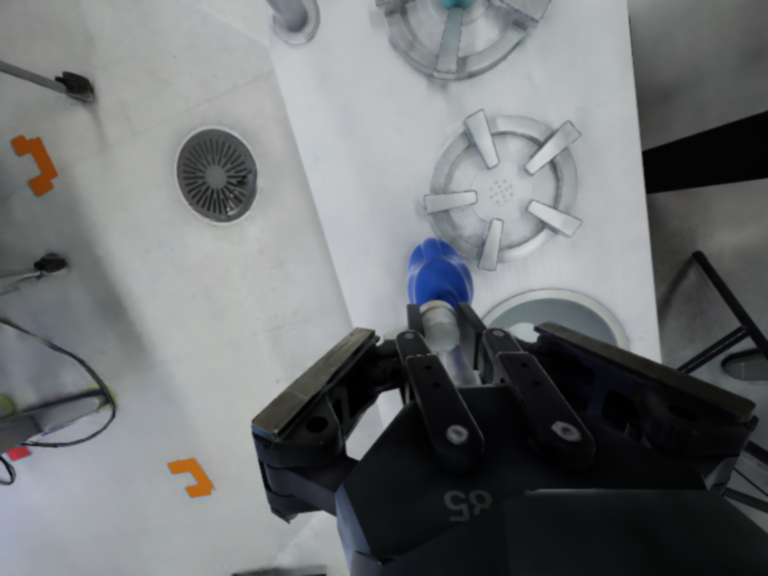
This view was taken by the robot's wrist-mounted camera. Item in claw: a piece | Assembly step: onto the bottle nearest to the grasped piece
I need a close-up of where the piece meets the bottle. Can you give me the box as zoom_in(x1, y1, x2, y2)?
zoom_in(380, 260, 480, 360)
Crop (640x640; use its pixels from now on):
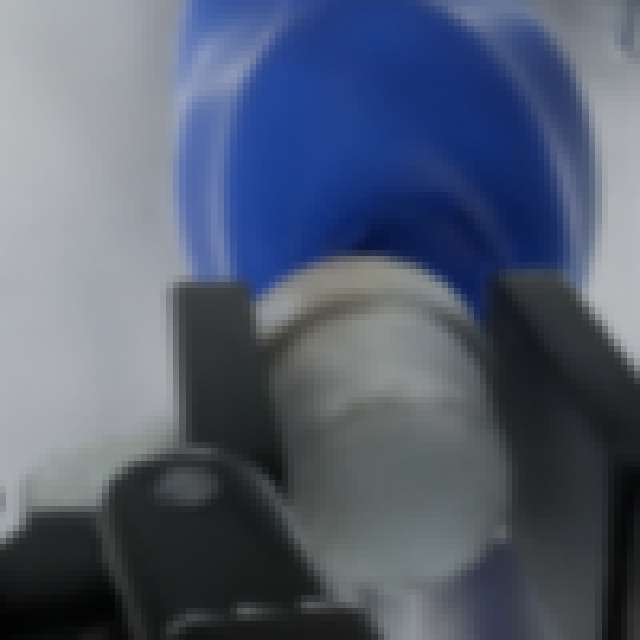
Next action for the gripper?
Swing the piece's tail end 4.1° left and 7.1° to the near side, pivoting on its leading end. Shift the piece 7.4 mm right and 0.7 mm to the near side. Then push it straight on.
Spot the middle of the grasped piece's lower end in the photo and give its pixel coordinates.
(354, 375)
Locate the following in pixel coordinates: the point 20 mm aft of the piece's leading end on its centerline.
(390, 474)
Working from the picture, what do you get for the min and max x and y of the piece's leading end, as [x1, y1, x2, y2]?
[223, 254, 486, 491]
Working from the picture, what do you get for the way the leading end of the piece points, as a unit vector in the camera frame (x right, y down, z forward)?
[0.02, -0.32, 0.95]
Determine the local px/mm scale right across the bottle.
9.8
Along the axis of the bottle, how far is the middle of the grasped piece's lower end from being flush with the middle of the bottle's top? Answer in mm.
19.3 mm
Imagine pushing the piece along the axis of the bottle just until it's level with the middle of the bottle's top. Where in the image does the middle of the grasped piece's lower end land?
(344, 315)
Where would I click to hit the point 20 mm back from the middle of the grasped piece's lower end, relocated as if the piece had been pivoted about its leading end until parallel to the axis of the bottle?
(367, 452)
